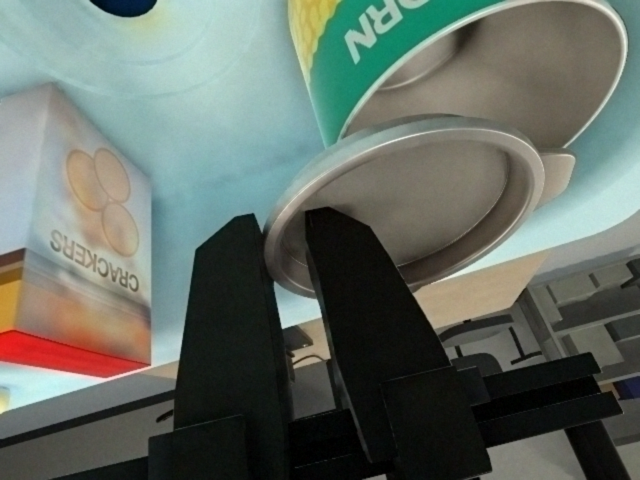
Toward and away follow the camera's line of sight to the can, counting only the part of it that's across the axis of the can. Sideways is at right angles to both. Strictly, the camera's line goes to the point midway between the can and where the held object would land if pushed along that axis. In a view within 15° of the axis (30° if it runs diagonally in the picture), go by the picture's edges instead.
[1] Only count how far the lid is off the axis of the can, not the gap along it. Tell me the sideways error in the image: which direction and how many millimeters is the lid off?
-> Left, 21.4 mm
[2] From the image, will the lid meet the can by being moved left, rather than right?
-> No
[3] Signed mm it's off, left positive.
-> 21.4 mm
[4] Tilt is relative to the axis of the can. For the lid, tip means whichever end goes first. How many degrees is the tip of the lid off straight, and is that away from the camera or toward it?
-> 5°, away from the camera
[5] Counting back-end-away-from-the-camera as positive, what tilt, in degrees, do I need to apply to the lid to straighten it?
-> 5 degrees
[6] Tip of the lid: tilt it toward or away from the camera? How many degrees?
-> Toward, 5°
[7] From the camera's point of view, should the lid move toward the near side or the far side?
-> Toward the near side.
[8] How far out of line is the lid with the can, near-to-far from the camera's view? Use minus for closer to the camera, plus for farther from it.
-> +4.8 mm
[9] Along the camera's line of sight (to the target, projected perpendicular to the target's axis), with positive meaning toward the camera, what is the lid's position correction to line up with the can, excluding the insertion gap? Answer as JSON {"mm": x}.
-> {"mm": 4.8}
